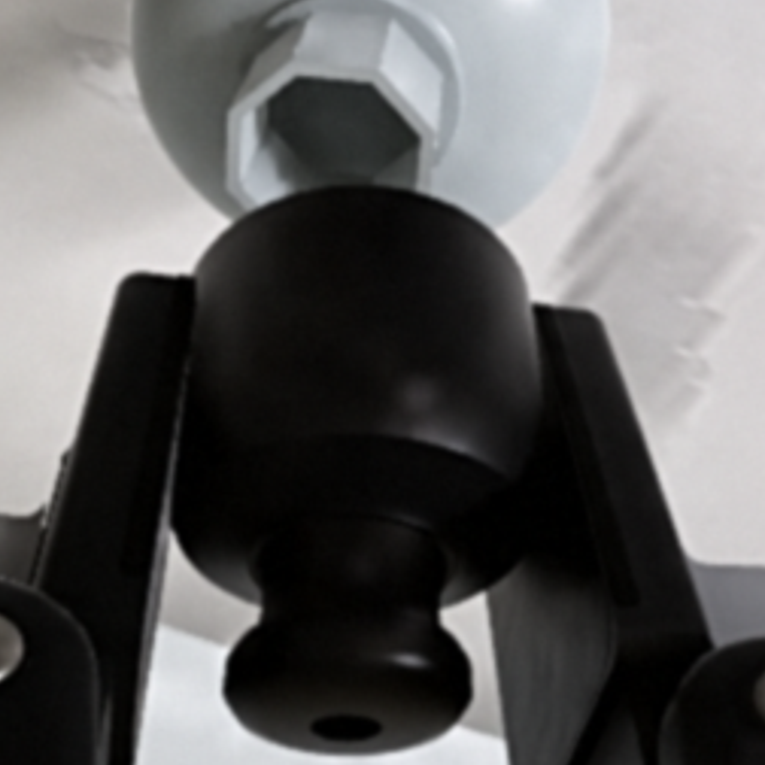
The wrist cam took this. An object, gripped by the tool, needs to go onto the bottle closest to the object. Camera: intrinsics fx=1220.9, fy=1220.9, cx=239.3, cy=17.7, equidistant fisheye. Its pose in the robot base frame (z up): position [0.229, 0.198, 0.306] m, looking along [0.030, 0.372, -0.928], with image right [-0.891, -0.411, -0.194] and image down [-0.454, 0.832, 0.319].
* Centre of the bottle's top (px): (328, 161)
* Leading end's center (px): (357, 305)
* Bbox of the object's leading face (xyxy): [187, 176, 527, 411]
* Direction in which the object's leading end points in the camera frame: [0.08, -0.55, 0.83]
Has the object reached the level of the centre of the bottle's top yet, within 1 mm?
No
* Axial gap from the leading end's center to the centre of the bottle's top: 27.2 mm
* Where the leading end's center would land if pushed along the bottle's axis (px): (386, 162)
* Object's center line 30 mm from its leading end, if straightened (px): (300, 563)
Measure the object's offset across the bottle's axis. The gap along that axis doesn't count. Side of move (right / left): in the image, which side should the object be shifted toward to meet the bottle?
Left
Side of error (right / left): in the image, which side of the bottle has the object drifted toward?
Right
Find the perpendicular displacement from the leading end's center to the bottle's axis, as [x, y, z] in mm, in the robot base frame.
[5.2, 2.8, 0.0]
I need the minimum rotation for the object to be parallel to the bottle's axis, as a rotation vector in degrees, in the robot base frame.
[10, 12, 0]
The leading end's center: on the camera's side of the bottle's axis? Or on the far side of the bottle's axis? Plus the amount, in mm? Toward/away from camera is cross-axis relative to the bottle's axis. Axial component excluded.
Camera's side, 1.5 mm
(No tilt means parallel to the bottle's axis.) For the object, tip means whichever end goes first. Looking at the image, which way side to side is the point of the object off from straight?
Left
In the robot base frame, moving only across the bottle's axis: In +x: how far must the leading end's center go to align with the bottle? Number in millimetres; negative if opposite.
5.2
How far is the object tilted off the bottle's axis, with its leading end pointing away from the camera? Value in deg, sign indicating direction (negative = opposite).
-13
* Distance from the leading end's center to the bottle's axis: 5.9 mm
